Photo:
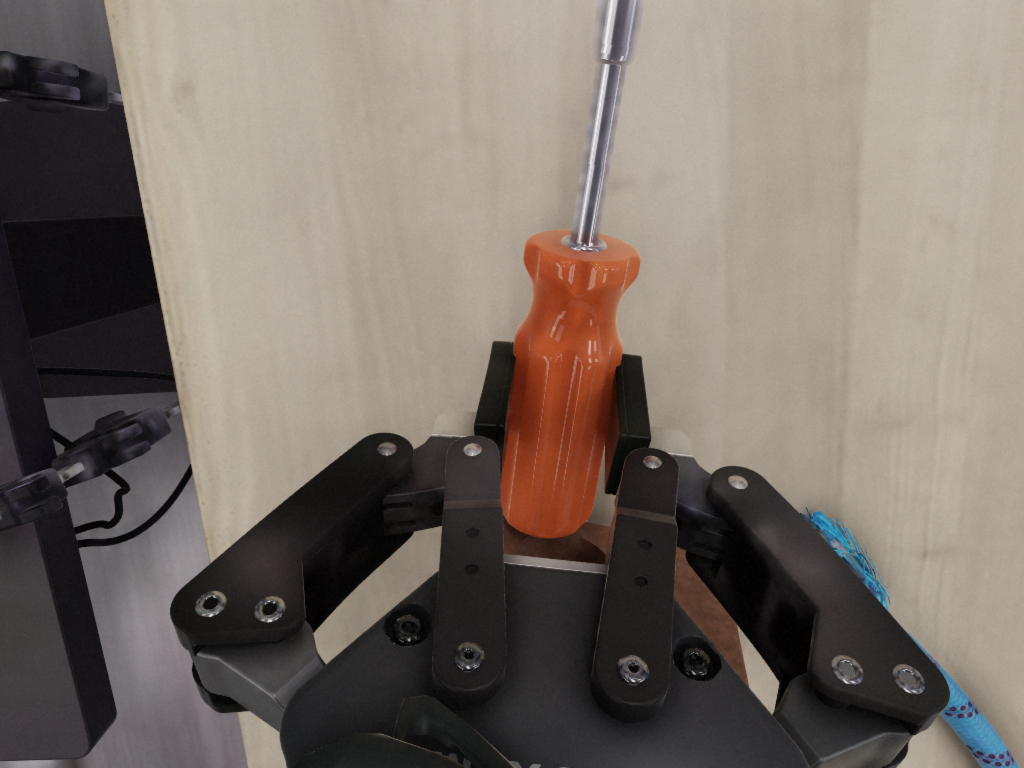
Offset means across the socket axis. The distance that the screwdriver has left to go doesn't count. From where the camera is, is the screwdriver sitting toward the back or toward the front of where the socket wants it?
back

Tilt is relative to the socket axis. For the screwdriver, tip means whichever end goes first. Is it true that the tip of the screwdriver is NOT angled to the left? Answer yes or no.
yes

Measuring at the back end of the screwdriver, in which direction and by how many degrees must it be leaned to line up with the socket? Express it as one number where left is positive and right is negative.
-6.9°

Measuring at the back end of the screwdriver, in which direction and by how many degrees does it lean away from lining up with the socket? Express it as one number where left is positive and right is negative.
+6.9°

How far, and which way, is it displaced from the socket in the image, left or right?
12 mm left

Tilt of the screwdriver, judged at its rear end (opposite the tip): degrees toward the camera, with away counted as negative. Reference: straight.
-6.3°

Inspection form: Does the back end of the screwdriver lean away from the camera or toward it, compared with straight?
The back end leans 6.3° away from the camera.
